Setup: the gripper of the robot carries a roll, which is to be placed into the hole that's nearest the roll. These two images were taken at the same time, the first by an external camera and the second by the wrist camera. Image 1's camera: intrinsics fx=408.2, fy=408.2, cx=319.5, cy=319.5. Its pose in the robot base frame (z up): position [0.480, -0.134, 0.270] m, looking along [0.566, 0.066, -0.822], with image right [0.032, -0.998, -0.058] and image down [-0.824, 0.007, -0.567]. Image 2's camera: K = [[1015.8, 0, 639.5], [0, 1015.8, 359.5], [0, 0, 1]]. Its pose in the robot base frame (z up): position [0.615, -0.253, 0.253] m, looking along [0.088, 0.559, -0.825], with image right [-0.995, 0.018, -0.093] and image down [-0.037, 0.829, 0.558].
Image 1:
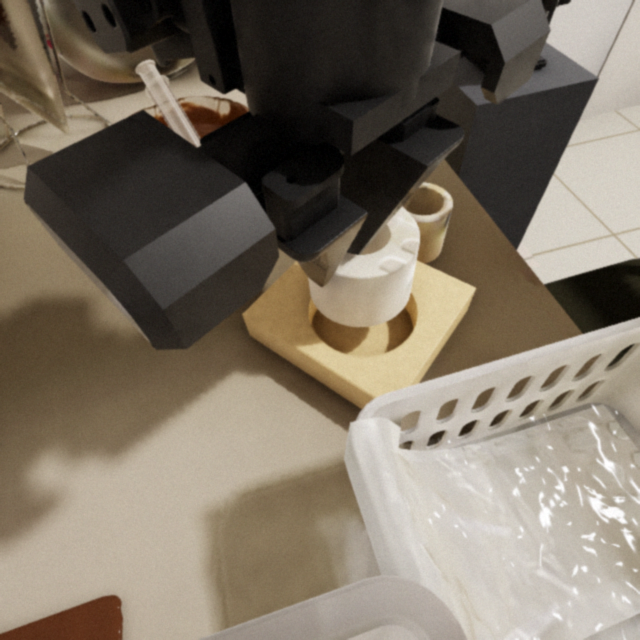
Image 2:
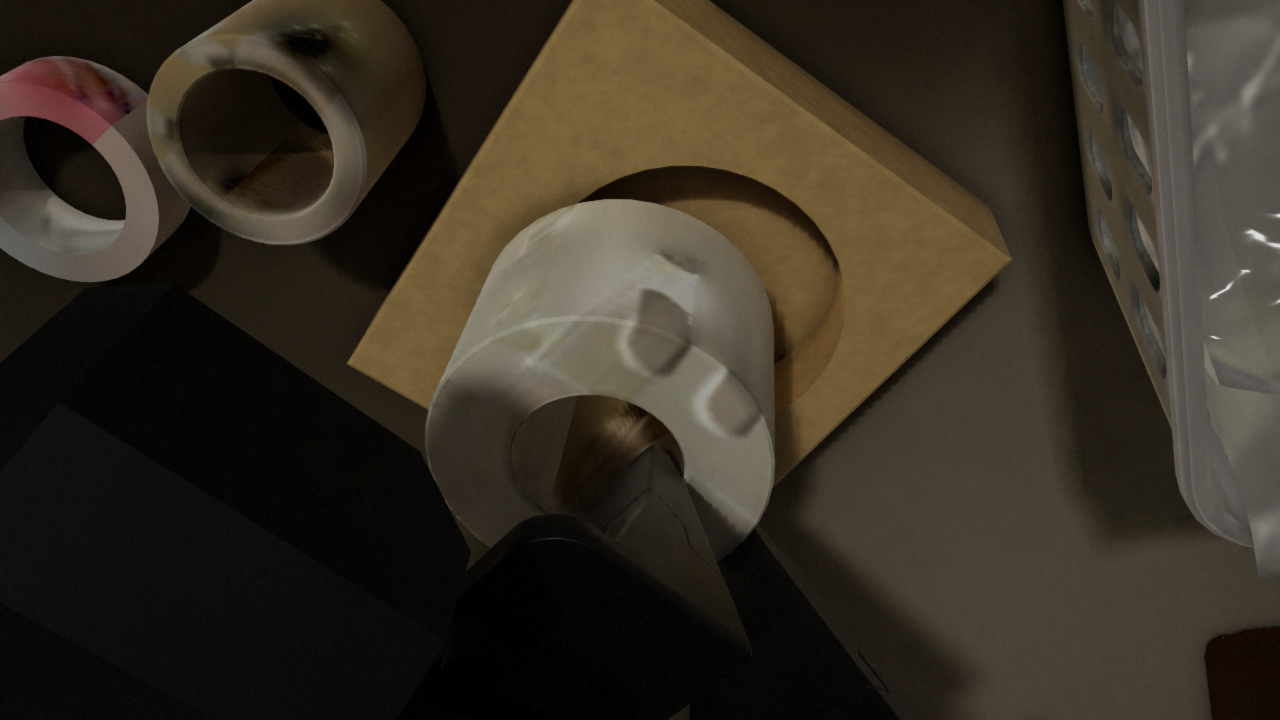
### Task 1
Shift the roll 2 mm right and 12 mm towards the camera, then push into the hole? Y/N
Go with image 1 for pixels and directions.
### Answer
Yes. It's already straight, so go ahead.
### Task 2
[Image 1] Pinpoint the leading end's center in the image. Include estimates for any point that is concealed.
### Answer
(359, 285)
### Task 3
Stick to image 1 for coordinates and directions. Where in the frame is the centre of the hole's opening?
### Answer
(362, 309)
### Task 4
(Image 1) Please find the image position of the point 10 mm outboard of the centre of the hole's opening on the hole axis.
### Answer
(363, 299)
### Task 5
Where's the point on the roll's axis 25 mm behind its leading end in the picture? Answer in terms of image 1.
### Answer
(360, 256)
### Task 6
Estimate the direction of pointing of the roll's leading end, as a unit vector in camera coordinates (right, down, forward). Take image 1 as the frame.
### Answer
[0.07, 0.57, 0.82]
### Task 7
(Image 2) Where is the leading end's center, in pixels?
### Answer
(625, 333)
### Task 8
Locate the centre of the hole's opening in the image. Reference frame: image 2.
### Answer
(687, 311)
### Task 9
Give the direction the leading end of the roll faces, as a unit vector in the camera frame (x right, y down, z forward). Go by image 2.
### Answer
[0.10, -0.56, 0.82]
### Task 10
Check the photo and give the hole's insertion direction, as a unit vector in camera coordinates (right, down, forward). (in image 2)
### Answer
[0.09, -0.56, 0.82]
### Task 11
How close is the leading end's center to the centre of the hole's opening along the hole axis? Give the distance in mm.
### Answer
7 mm
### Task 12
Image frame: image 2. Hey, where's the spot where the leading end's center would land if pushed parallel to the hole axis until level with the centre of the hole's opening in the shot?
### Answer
(629, 315)
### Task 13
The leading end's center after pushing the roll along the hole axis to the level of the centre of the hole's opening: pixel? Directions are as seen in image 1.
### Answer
(359, 293)
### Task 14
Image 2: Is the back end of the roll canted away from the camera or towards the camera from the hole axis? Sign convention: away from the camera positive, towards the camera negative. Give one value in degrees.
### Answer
1
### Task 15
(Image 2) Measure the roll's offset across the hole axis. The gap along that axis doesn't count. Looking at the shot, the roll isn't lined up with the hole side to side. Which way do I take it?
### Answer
Right
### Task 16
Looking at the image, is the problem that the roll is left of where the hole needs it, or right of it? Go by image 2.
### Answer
It's left of it.
